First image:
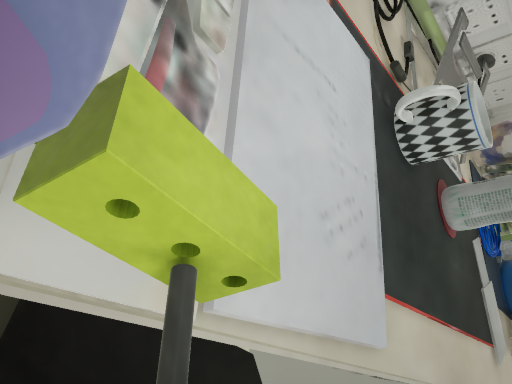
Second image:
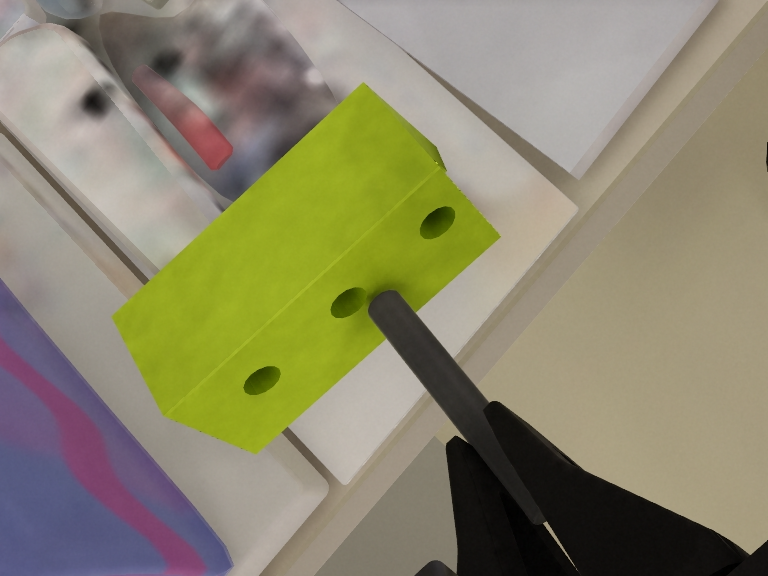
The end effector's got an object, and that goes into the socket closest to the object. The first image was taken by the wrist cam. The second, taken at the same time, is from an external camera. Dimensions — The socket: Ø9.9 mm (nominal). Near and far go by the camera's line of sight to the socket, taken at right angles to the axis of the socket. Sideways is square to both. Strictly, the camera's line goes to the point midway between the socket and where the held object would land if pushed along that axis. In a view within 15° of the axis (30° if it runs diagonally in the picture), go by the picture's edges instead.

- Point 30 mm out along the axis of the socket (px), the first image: (176, 339)
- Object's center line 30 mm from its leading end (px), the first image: (174, 359)
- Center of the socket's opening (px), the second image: (348, 302)
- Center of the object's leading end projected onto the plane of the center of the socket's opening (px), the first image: (185, 261)
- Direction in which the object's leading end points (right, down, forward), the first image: [0.00, -0.81, 0.59]
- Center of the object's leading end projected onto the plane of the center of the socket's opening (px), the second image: (376, 294)
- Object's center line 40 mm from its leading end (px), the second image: (479, 423)
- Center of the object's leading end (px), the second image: (382, 302)
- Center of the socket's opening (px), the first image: (185, 250)
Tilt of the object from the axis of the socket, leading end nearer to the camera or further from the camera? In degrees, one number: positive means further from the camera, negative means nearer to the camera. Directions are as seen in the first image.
-2
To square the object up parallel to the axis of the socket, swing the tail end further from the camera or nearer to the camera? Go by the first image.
Nearer
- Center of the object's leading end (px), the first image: (184, 268)
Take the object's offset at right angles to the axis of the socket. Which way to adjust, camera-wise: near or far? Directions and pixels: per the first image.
Near.
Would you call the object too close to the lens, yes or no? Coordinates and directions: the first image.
No
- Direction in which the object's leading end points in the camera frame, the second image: [-0.53, -0.65, 0.54]
